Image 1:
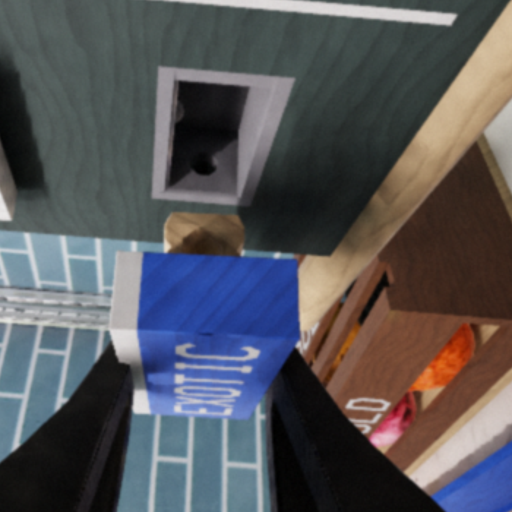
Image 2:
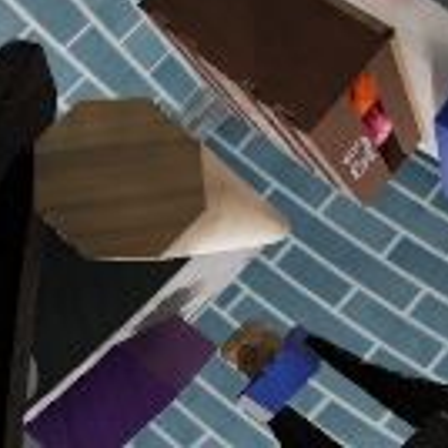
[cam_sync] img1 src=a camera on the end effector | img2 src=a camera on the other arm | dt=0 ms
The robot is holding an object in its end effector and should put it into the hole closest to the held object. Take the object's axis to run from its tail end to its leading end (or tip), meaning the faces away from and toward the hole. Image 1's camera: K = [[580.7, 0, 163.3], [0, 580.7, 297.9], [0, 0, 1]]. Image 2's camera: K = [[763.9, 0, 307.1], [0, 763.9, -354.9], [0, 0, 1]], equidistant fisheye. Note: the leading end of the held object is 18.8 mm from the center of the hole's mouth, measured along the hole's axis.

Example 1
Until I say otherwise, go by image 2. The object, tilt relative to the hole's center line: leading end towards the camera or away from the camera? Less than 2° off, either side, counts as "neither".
neither

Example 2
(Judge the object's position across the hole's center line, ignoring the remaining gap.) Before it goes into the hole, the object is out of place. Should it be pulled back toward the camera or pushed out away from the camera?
Pulled back

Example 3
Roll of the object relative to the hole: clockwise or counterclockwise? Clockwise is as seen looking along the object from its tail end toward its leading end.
Counterclockwise
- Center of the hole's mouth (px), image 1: (211, 147)
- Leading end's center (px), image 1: (201, 250)
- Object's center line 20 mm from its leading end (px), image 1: (198, 322)
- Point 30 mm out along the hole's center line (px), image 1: (207, 258)
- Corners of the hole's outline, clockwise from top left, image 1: (175, 81), (272, 89), (238, 197), (165, 191)
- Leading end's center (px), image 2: (234, 333)
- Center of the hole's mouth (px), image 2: (196, 312)
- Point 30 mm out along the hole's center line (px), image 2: (251, 353)
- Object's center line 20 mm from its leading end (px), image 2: (269, 359)
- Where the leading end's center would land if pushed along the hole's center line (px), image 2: (201, 309)
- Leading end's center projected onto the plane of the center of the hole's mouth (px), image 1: (203, 188)
